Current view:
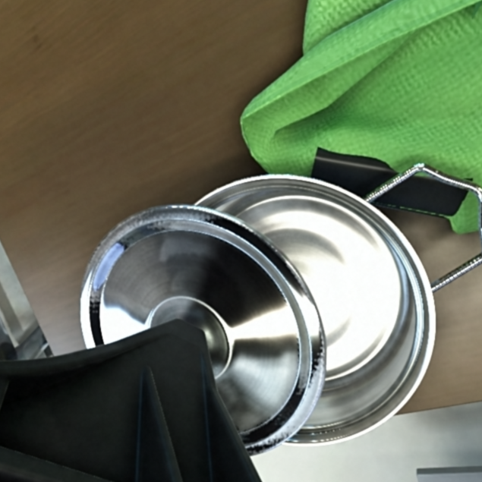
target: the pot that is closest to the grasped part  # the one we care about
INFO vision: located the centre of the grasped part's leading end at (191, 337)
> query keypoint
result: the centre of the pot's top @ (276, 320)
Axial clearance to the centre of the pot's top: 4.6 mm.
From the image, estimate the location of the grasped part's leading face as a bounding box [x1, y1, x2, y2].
[83, 203, 327, 455]

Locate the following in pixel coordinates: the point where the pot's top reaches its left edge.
(148, 301)

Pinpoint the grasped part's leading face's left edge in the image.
(83, 315)

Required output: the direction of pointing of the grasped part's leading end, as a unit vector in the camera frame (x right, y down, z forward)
[0.44, -0.30, 0.85]

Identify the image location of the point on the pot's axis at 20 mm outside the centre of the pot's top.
(261, 342)

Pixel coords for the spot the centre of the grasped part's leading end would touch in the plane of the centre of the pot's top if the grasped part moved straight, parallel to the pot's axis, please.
(196, 332)

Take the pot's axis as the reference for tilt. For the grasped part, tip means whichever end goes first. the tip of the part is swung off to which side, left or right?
right

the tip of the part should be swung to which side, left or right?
left

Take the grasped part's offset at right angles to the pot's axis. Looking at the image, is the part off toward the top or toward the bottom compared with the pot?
It's off toward the bottom of the image.

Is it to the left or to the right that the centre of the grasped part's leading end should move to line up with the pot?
right

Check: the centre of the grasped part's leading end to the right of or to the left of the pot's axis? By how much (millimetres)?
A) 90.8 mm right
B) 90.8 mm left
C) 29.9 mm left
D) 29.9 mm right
C
